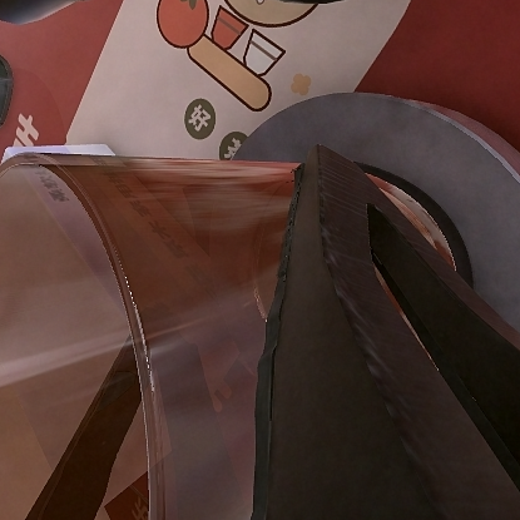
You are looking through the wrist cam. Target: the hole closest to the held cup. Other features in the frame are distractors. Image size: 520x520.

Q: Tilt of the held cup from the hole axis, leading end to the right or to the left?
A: right
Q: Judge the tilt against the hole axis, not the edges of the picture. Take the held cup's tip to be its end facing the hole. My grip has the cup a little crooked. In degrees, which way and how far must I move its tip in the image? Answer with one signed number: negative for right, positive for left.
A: 7.2°
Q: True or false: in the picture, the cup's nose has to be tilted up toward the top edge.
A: True
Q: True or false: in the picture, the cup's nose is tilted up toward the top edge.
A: False
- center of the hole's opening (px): (346, 271)
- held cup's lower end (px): (340, 275)
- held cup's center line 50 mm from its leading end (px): (216, 319)
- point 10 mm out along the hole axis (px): (331, 281)
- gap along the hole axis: 4.0 mm
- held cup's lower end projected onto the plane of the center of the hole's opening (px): (346, 271)
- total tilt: 7.8 degrees
